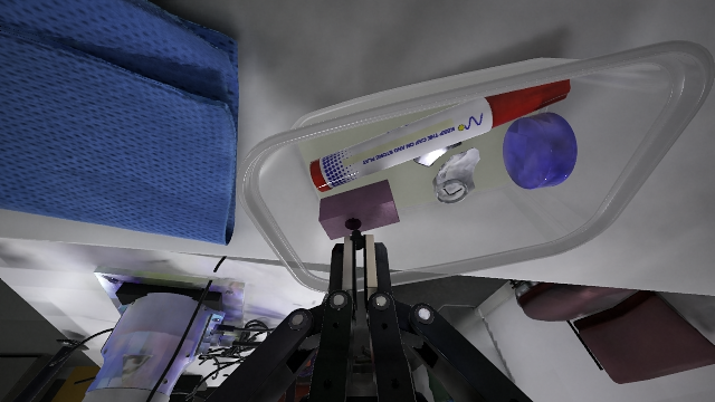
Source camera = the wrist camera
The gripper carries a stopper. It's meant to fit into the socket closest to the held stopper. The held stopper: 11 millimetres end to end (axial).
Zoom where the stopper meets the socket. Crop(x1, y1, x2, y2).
crop(300, 180, 420, 300)
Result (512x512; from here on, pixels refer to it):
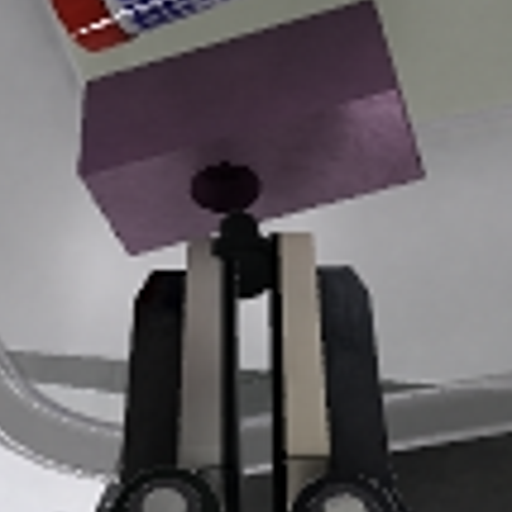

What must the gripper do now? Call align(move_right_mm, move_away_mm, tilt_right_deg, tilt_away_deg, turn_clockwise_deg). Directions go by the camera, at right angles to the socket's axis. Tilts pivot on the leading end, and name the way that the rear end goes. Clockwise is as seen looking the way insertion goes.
align(-1.5, 0.1, 0, 11, 0)

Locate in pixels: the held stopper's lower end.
(238, 224)

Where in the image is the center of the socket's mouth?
(225, 189)

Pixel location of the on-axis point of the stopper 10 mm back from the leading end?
(242, 269)

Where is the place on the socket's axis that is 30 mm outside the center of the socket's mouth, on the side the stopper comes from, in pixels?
(238, 356)

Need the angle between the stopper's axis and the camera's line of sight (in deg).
38.0°

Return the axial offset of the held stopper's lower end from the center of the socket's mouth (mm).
7.4 mm

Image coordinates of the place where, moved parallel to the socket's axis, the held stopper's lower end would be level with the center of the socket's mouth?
(235, 187)
